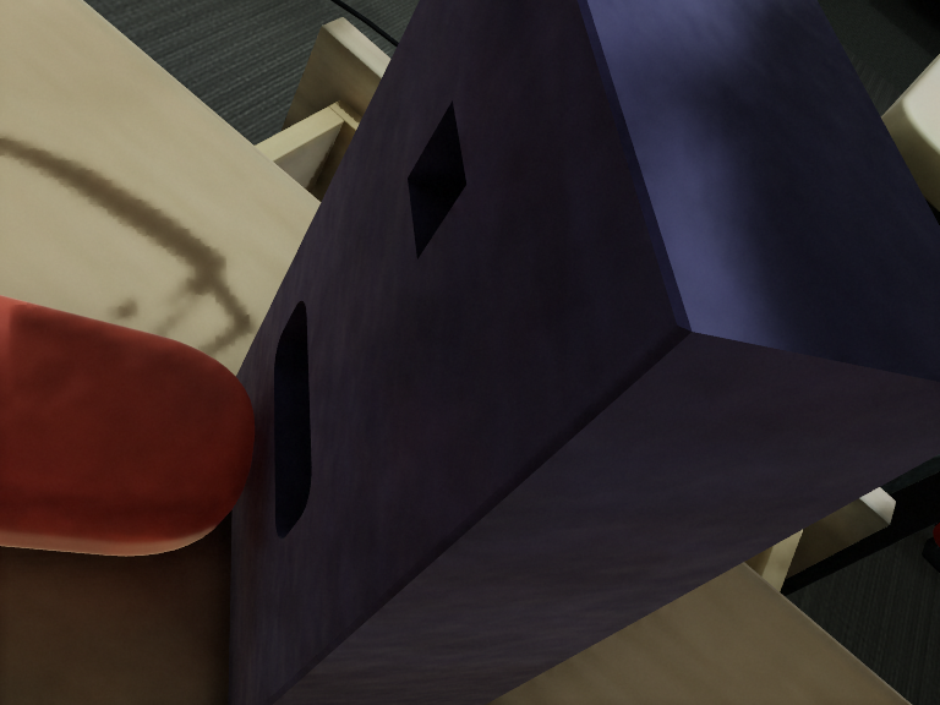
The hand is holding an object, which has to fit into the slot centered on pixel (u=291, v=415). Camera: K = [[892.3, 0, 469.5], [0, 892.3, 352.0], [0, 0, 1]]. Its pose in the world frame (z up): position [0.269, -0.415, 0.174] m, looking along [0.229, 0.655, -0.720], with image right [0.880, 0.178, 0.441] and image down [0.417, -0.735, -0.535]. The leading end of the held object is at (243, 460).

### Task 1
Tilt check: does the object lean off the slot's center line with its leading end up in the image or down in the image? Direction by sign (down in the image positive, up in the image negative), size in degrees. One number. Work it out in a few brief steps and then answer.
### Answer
Leading end at (243, 460)
30 mm back along its center line: (78, 430)
If it were straight, that would be at (75, 444)
The difference has a component of 13.6 px up in the image
At about 5.69 px/mm, that's 13.6 / 5.69 = 2.4 mm
Its tail end leans asin(2.4 / 30) = 5° that way, so its leading end points down in the image
Final answer: +5
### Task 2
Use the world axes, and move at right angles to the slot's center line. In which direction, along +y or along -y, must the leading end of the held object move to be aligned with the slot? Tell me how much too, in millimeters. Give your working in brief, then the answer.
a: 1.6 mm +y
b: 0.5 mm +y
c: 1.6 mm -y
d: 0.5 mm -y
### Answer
Move down in the image ≈ -9.1 mm, along [0.29, -0.82, -0.49]
Move farther from the camera ≈ -19.7 mm, along [-0.16, 0.46, -0.87]
y: -9.1 × -0.82 + -19.7 × 0.46 = -1.6 mm
Final answer: c
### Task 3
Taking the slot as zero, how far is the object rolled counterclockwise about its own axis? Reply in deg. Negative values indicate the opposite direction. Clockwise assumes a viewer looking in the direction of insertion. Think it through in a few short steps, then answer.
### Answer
Across its leading end, its midline runs from (237, 511) to (249, 411)
Matched to the slot, that would run from (239, 509) to (248, 414)
So it's rolled about 7° clockwise
Final answer: -7
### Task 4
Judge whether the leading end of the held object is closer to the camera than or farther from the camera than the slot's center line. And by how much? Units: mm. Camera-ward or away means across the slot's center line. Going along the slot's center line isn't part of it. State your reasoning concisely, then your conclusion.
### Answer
Leading end at (243, 460), slot at (291, 415)
Gap along the axis ≈ 2.7 mm
Pushed straight in, it lands at (257, 461)
Its miss has a component of 26.9 px farther from the camera
Scale that way ≈ 1.36 px/mm
Offset = 26.9 / 1.36 = 19.8 mm
Final answer: 19.8 mm farther
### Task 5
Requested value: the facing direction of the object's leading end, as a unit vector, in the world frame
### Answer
[0.96, 0.27, -0.04]
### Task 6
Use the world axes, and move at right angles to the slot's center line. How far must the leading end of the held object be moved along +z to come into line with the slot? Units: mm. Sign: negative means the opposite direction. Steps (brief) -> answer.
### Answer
Move down in the image ≈ -9.1 mm, along [0.29, -0.82, -0.49]
Move farther from the camera ≈ -19.7 mm, along [-0.16, 0.46, -0.87]
z: -9.1 × -0.49 + -19.7 × -0.87 = 21.6 mm
Final answer: +21.6
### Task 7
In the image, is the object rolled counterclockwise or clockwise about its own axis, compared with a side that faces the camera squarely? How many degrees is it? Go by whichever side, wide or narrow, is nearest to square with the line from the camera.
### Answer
22° counterclockwise
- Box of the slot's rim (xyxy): [274, 300, 311, 536]
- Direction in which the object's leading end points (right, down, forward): [0.88, 0.23, 0.42]
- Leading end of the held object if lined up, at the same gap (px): (276, 413)
